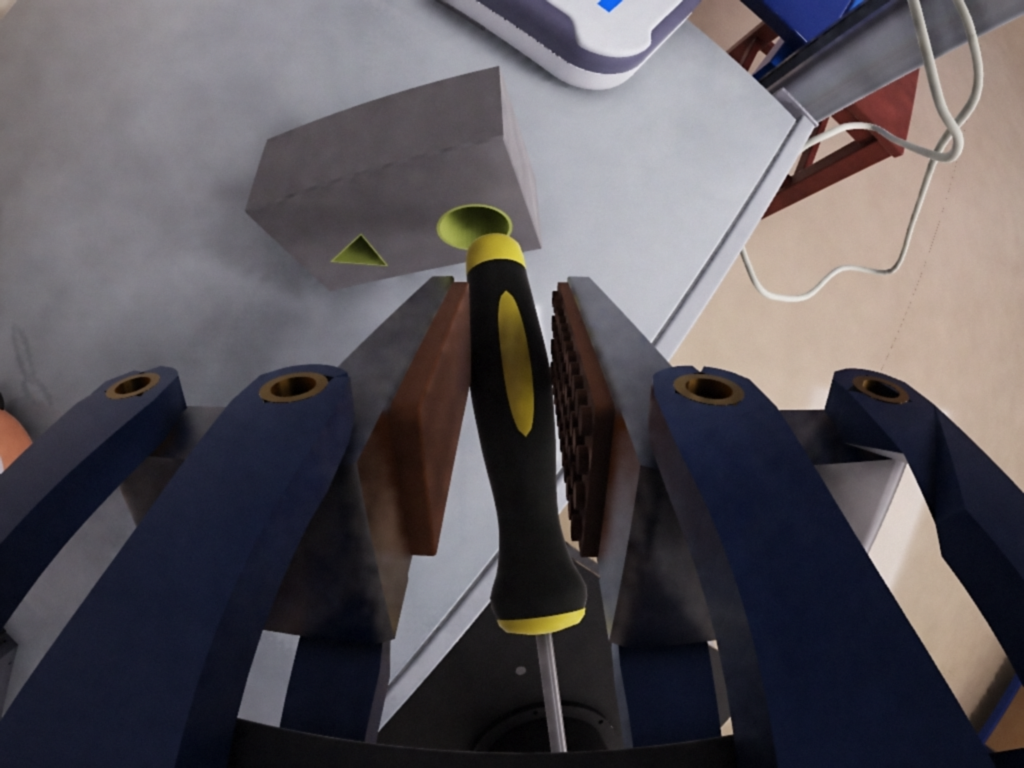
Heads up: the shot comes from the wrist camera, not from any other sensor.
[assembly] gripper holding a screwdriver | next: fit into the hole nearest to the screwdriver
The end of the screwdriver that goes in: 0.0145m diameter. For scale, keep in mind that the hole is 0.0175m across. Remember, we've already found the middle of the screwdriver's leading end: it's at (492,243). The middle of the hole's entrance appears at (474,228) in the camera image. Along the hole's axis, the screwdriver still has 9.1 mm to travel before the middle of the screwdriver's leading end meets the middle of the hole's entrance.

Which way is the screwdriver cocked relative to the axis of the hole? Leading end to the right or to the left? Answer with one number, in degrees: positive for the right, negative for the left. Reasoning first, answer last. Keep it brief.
Leading end at (492,243)
50 mm back along its center line: (519,452)
If it were straight, that would be at (501,454)
The difference has a component of 18.5 px to the right
At about 5.1 px/mm, that's 18.5 / 5.1 = 3.6 mm
Its rear end leans asin(3.6 / 50) = 4° that way, so its leading end points to the left
=> -4
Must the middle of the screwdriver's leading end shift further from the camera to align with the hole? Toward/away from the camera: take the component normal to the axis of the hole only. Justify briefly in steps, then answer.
Leading end at (492,243), hole at (474,228)
Gap along the axis ≈ 9.1 mm
Pushed straight in, it lands at (491,213)
Its miss has a component of 14.1 px nearer to the camera
Scale that way ≈ 2.46 px/mm
Offset = 14.1 / 2.46 = 5.7 mm
=> yes
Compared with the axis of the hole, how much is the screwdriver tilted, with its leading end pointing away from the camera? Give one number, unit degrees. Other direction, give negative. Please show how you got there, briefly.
Leading end at (492,243)
50 mm back along its center line: (519,452)
If it were straight, that would be at (501,454)
The difference has a component of 0.7 px nearer to the camera
At about 1.13 px/mm, that's 0.7 / 1.13 = 0.6 mm
Its rear end leans asin(0.6 / 50) = 1° that way, so its leading end points further from the camera
=> +1
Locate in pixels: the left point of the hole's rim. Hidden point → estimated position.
(439,229)
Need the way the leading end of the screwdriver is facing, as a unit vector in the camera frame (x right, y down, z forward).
[-0.12, -0.93, 0.35]
